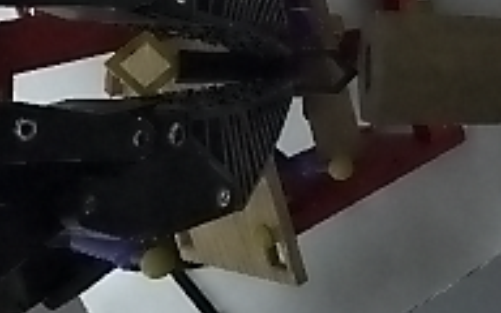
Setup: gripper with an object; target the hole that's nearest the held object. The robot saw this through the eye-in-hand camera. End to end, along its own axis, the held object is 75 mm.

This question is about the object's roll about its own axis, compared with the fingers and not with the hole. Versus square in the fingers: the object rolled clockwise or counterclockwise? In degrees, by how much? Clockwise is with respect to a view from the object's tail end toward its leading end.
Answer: Hard to tell from this view: probably between 0° and 29° counterclockwise. I'd look again from closer, or from another side.
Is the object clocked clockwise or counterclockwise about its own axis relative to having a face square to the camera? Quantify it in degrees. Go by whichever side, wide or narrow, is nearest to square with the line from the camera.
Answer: Hard to tell from this view: somewhere between 3° counterclockwise and 31° counterclockwise. I'd look again from closer, or from another side.
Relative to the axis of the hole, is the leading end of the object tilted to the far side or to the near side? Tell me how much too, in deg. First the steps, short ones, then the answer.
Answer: If it were straight, the object would be seen about 79° from end-on
It's seen about 70° from end-on
Its tail end leans 79 - 70 = 9° to the near side, so its leading end points to the far side
Final answer: far side, 9°
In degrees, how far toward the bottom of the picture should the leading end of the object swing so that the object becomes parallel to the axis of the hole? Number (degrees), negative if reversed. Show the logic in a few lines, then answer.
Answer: Leading end at (357, 73)
50 mm back along its center line: (199, 67)
If it were straight, that would be at (198, 70)
The difference has a component of 2.8 px toward the top of the picture
At about 3.23 px/mm, that's 2.8 / 3.23 = 0.9 mm
Its tail end leans asin(0.9 / 50) = 1° that way, so its leading end points toward the bottom of the picture
Final answer: -1
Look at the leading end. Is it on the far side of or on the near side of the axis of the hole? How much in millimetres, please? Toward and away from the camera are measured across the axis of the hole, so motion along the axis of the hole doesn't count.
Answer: Can't tell exactly from this view: somewhere between 7.0 mm to the near side and 12.0 mm to the far side. I'd look again from closer, or from another side.
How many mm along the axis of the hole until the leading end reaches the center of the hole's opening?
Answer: 3.2 mm
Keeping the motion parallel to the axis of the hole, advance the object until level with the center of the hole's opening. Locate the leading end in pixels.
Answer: (366, 73)
